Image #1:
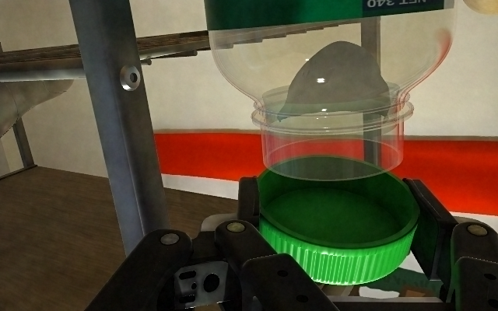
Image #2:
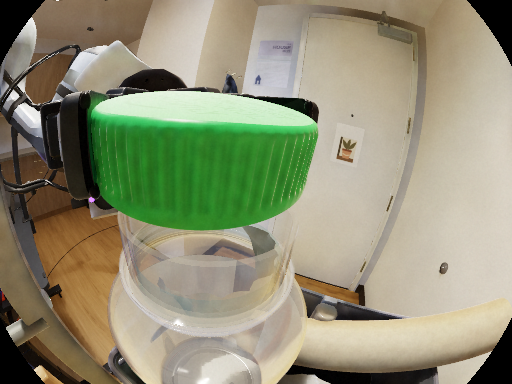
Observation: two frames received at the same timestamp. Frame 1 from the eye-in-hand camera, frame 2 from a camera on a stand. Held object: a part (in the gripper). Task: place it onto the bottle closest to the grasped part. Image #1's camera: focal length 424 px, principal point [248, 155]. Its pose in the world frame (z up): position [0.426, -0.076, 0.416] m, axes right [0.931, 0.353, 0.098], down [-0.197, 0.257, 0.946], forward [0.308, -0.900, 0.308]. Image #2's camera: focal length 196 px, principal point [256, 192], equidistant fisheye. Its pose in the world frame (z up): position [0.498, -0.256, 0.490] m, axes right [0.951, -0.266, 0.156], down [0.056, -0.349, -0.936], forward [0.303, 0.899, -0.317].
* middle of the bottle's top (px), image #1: [330, 156]
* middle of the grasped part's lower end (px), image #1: [333, 193]
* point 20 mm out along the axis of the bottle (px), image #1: [332, 205]
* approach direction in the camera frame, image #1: [-0.10, -0.95, -0.31]
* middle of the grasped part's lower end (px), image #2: [201, 158]
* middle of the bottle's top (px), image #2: [208, 205]
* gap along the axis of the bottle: 12 mm
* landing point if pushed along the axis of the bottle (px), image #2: [198, 196]
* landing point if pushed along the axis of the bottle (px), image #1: [332, 162]
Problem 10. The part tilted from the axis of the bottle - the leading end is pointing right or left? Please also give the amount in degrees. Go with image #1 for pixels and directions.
7.8° right
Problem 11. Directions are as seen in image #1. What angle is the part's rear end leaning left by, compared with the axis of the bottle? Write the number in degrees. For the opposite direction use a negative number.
7.8
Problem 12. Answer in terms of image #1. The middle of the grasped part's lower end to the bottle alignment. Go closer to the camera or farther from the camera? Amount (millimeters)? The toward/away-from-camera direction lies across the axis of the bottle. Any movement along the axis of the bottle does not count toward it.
7 mm farther
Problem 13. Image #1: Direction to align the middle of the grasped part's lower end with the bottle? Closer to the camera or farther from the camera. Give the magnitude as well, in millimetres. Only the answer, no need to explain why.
7 mm farther
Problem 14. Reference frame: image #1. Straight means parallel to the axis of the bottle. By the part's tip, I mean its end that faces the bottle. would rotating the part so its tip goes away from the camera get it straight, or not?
yes
